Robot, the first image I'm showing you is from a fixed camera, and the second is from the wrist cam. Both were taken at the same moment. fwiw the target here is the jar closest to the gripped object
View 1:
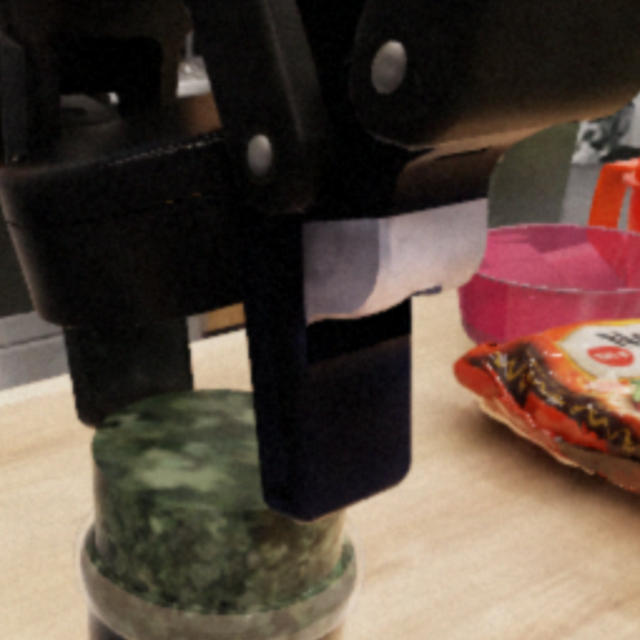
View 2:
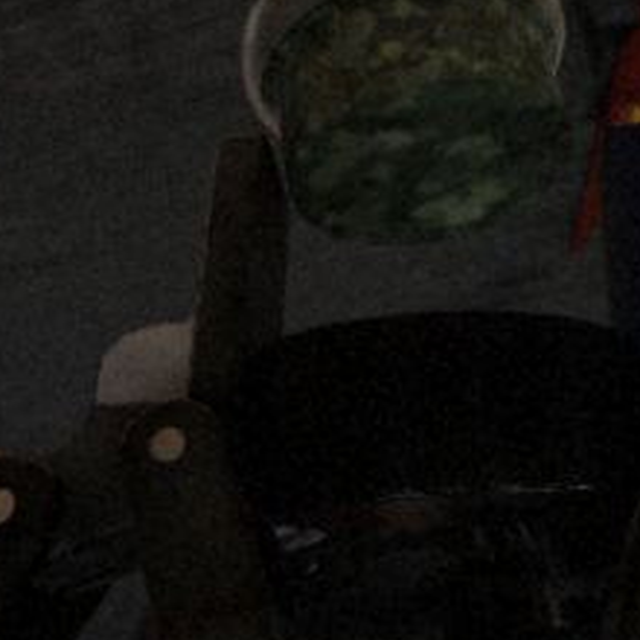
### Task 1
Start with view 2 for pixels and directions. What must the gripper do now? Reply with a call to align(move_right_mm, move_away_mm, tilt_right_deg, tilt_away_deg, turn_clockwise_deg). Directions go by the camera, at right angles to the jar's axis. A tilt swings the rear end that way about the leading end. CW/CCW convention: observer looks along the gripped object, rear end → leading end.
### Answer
align(4.3, -1.5, 10, -10, 0)
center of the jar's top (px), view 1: [220, 442]
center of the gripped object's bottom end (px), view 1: [200, 262]
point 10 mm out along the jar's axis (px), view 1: [222, 384]
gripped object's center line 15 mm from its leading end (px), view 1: [175, 156]
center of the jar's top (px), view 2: [433, 170]
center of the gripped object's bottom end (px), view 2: [443, 359]
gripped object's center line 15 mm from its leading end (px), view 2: [447, 476]
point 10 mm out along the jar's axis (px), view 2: [446, 229]
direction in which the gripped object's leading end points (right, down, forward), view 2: [-0.05, -0.94, 0.34]
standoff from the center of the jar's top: 28.1 mm
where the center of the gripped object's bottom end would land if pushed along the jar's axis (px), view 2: [405, 182]
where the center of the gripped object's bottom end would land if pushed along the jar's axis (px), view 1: [196, 435]
